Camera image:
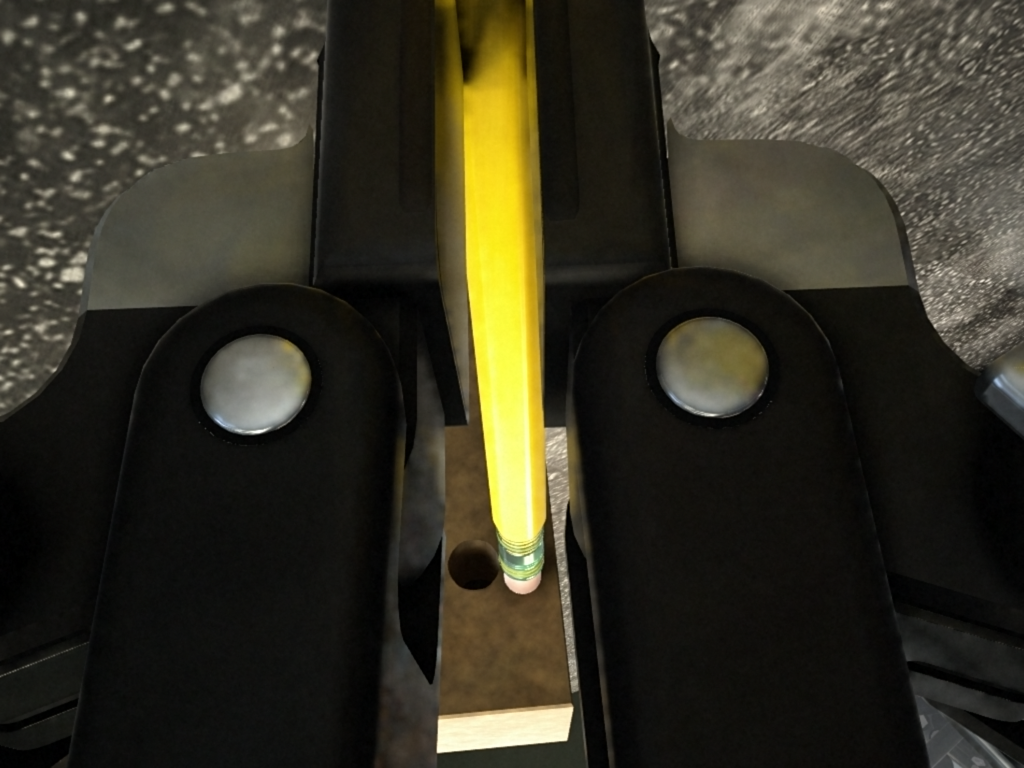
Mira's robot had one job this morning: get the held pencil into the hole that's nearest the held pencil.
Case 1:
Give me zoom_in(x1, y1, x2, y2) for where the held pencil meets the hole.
zoom_in(400, 410, 650, 660)
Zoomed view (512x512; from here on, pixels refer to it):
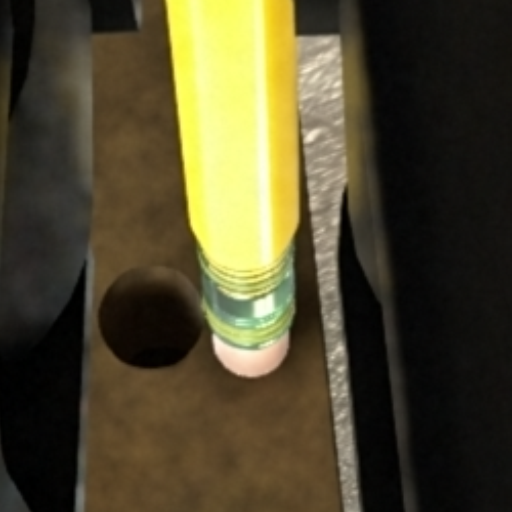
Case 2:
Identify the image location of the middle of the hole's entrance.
[151, 316]
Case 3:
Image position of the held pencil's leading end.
[251, 343]
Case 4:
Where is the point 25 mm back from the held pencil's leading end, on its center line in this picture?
[244, 218]
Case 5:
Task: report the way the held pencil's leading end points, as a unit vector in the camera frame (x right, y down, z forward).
[0.03, 0.52, 0.85]
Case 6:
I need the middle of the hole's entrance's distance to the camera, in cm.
19.1 cm
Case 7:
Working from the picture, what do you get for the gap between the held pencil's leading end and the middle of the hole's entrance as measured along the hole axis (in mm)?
1.5
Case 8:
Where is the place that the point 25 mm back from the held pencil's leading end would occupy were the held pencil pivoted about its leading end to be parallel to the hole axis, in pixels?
[249, 245]
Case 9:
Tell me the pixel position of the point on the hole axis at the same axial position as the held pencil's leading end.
[150, 311]
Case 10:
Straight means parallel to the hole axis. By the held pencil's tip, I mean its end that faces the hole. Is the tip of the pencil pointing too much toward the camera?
Yes
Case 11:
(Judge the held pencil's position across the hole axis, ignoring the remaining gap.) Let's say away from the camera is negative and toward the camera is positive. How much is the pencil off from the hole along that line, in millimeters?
+3.6 mm
